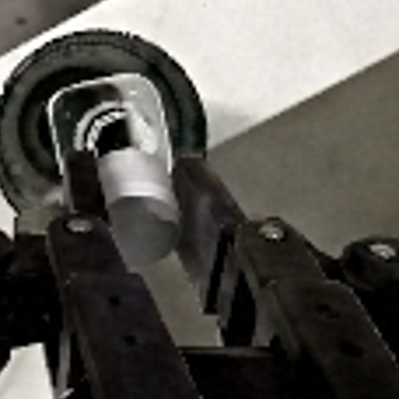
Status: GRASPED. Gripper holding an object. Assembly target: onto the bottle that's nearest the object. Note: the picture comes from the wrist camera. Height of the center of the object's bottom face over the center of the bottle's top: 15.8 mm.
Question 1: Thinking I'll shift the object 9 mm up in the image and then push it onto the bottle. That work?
No. Swing the object's rear end 30° up in the image, pivoting on its leading end. Then make that move, and push it straight on.
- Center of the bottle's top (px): (121,144)
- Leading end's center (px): (125,184)
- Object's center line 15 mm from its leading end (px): (133,223)
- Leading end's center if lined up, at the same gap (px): (129,149)
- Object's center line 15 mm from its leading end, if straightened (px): (133,192)
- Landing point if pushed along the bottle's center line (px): (117,177)
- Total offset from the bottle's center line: 9 mm
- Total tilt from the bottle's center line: 30°
